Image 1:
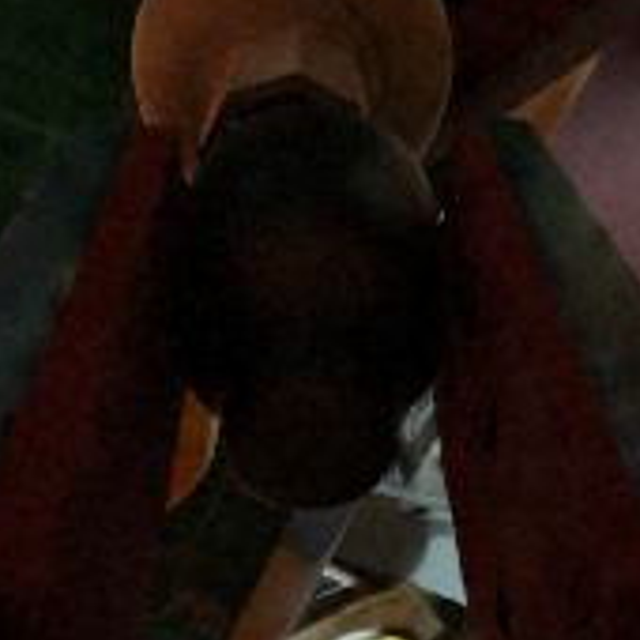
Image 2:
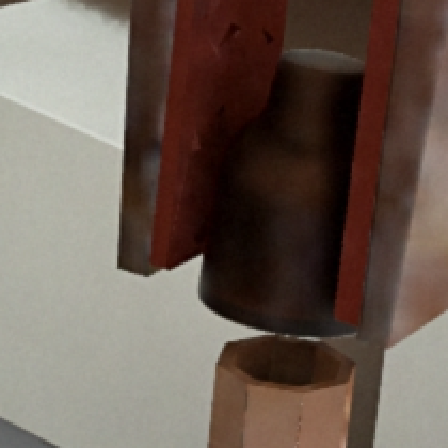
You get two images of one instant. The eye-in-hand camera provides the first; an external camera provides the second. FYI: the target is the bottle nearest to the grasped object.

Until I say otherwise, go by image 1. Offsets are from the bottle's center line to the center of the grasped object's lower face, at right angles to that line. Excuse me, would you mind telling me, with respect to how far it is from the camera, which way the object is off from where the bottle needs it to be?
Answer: Too far from the camera
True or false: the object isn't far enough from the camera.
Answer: False
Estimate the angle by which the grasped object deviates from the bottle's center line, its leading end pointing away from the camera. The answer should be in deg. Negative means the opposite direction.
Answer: -5.5
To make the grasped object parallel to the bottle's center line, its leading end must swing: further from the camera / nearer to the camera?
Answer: further
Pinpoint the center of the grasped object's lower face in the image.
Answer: (309, 215)
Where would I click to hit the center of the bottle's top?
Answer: (289, 161)
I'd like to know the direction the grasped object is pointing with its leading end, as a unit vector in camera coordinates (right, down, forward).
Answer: [0.00, -0.56, 0.83]
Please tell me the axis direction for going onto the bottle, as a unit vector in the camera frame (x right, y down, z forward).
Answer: [-0.01, -0.47, 0.88]
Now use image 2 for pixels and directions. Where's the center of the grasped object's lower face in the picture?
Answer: (288, 307)
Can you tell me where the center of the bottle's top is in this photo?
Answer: (286, 362)
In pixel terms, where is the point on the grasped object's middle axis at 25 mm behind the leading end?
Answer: (322, 80)
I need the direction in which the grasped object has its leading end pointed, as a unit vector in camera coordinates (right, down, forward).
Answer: [-0.17, 0.95, 0.28]
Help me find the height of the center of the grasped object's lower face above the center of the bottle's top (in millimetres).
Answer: 5 mm
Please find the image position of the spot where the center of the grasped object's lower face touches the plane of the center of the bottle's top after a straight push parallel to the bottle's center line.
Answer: (283, 349)
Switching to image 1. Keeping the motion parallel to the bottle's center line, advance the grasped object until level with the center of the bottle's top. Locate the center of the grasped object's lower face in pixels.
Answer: (309, 191)
